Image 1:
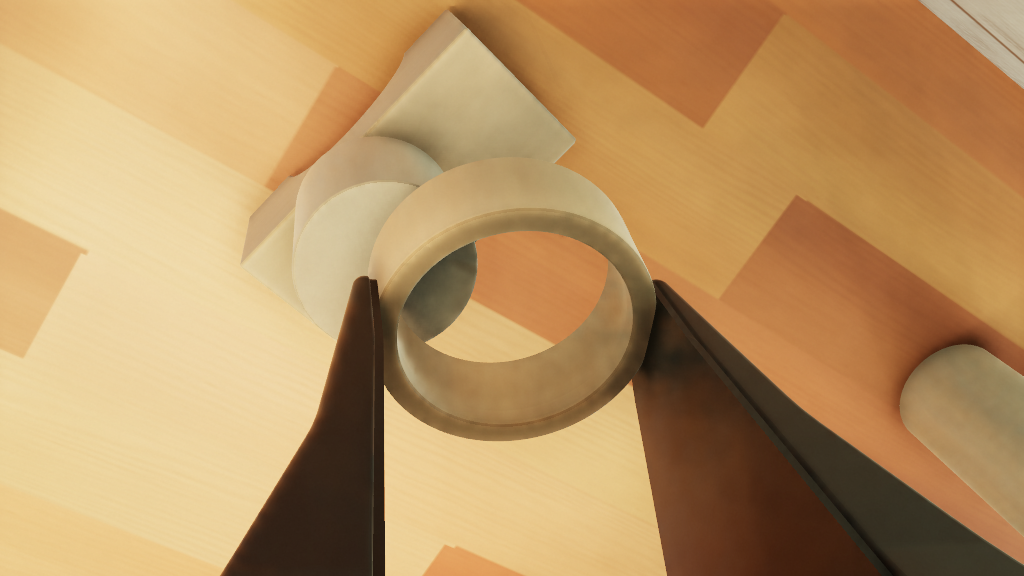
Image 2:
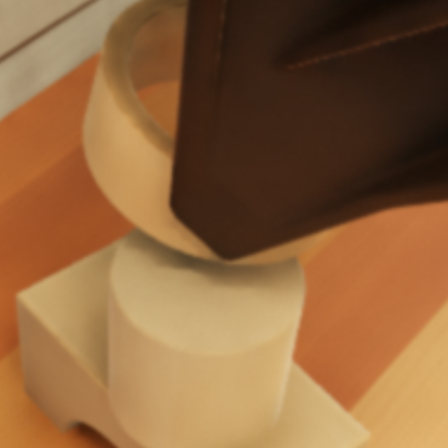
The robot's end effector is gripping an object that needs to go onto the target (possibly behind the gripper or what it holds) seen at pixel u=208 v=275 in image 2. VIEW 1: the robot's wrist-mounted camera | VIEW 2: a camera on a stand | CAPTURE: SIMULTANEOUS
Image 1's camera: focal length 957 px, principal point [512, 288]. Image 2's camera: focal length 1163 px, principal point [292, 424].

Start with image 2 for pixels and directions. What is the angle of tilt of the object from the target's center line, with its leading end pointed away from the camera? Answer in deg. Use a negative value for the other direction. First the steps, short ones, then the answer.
Leading end at [216, 160]
10 mm back along its center line: [234, 111]
If it were straight, that would be at [221, 107]
The difference has a component of 1.1 px nearer to the camera
At about 4.6 px/mm, that's 1.1 / 4.6 = 0.2 mm
Its back end leans asin(0.2 / 10) = 1° that way, so its leading end points further from the camera
=> +1
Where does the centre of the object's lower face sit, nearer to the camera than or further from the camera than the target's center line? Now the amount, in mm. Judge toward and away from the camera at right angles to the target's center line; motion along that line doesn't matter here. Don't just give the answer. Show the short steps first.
Image 2: leading end at [216, 160], target at [208, 275]
Image 1: leading end at [501, 276], target at [386, 269]
Let g be the gap along the axis, d the offset away from image 2's camera, and s the offset to the right in image 2
s ≈ -0.7 mm
In image 2 it looks 17.2 mm out along the axis: 0.68 g + 0.74 d = 17.2
In image 1 it looks 16.8 mm across the axis (right is positive): 0.99 d - 0.12 s = 16.8
Solving: g = 6.9 mm, d = 16.9 mm
=> Further, 16.9 mm
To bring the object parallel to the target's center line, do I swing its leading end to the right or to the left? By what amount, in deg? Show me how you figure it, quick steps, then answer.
Leading end at [216, 160]
10 mm back along its center line: [234, 111]
If it were straight, that would be at [221, 107]
The difference has a component of 13.5 px to the right
At about 7.01 px/mm, that's 13.5 / 7.01 = 1.9 mm
Its back end leans asin(1.9 / 10) = 11° that way, so its leading end points to the left
=> Right, 11°
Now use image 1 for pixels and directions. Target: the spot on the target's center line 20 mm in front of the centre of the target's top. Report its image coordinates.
[396, 323]
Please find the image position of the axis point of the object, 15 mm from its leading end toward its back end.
[516, 334]
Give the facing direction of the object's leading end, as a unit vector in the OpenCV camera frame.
[-0.15, -0.55, 0.82]
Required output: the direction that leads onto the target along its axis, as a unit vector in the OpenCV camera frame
[-0.18, -0.38, 0.91]
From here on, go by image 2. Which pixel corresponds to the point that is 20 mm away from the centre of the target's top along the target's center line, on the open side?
[219, 173]
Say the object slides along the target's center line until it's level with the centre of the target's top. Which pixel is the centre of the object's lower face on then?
[212, 194]
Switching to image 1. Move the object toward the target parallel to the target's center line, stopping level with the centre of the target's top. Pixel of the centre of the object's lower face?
[493, 259]
